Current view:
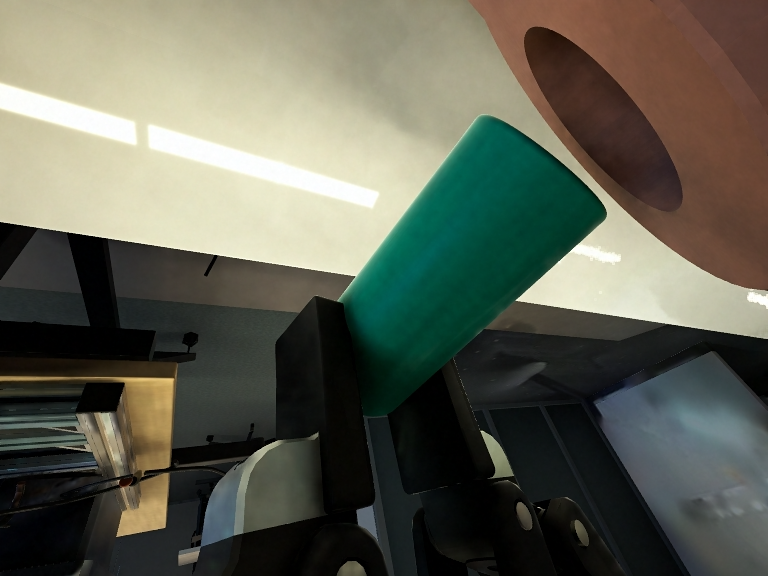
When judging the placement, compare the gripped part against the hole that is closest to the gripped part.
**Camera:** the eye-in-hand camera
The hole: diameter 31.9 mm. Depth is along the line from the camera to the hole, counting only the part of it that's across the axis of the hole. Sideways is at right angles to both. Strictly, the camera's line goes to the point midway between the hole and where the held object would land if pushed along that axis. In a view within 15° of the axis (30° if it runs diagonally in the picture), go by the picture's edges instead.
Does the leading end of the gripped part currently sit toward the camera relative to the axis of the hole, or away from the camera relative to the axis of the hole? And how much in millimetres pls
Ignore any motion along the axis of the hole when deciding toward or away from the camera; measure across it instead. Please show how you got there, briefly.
Leading end at (541,164), hole at (594,125)
Gap along the axis ≈ 7.2 mm
Pushed straight in, it lands at (581,131)
Its miss has a component of 13.8 px away from the camera
Scale that way ≈ 1.69 px/mm
Offset = 13.8 / 1.69 = 8.2 mm
So: 8.2 mm away
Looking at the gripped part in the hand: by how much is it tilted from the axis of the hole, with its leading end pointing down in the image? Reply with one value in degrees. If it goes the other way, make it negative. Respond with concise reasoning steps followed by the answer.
Leading end at (541,164)
50 mm back along its center line: (379,341)
If it were straight, that would be at (359,312)
The difference has a component of 34.9 px down in the image
At about 4.04 px/mm, that's 34.9 / 4.04 = 8.6 mm
Its tail end leans asin(8.6 / 50) = 10° that way, so its leading end points up in the image
So: -10
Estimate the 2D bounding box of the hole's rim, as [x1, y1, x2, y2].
[524, 26, 682, 211]
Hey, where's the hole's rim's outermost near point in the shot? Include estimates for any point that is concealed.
(630,97)
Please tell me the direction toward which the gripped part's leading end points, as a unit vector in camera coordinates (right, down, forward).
[0.58, -0.70, -0.42]
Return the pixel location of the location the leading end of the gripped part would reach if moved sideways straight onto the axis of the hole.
(547,162)
